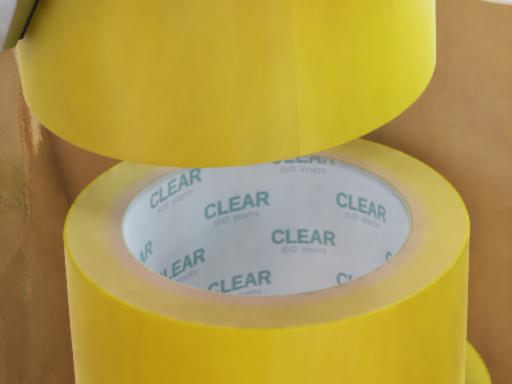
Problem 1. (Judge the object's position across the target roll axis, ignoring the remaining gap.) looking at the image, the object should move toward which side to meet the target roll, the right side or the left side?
the right side

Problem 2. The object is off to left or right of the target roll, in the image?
Left

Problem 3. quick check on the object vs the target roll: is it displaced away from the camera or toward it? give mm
away from the camera, 3.6 mm

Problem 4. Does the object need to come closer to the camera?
Yes.

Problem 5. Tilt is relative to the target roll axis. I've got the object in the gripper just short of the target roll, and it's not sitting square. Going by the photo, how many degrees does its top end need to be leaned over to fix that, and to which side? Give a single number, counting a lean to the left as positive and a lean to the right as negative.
-3°

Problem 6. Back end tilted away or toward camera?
toward
